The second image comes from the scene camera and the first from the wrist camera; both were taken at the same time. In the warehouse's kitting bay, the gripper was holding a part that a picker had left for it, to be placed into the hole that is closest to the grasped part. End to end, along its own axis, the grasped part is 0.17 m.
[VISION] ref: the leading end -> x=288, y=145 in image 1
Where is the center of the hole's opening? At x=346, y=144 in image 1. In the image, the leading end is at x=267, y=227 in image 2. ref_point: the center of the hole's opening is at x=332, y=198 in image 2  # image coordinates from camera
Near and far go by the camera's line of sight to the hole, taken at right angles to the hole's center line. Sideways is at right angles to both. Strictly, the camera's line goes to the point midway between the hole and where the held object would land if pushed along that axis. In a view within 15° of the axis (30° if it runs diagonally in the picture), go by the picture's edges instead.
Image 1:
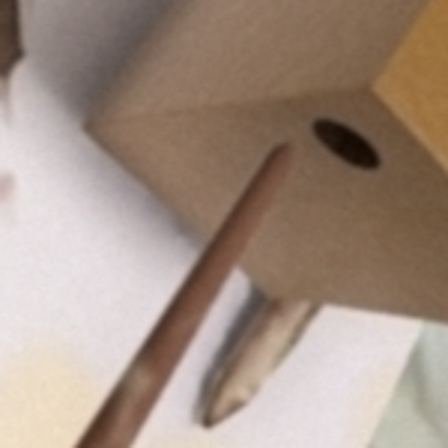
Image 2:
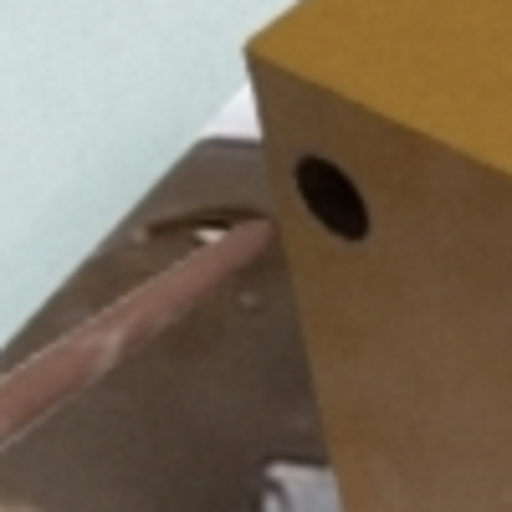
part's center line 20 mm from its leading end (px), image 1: x=193, y=299
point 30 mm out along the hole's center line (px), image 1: x=192, y=375
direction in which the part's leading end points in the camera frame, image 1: [0.53, -0.84, 0.13]
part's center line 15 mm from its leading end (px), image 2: x=140, y=316
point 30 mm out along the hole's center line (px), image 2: x=75, y=395
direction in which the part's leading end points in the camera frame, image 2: [0.67, -0.48, 0.57]
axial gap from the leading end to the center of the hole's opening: 4 mm
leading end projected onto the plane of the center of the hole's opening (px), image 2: x=299, y=203
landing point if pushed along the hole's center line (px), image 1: x=306, y=118

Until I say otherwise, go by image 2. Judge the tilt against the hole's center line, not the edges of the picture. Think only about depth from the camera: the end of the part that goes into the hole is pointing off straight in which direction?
Away from the camera

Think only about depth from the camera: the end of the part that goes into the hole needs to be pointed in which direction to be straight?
Toward the camera

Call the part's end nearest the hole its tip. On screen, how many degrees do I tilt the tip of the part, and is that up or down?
2.3°, up

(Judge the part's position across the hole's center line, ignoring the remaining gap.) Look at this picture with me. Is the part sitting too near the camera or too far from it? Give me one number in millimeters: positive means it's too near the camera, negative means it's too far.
-5 mm

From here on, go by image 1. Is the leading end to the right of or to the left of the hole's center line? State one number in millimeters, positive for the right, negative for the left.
-5

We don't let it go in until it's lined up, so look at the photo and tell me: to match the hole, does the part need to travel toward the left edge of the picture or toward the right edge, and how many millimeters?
Toward the right edge, 5 mm
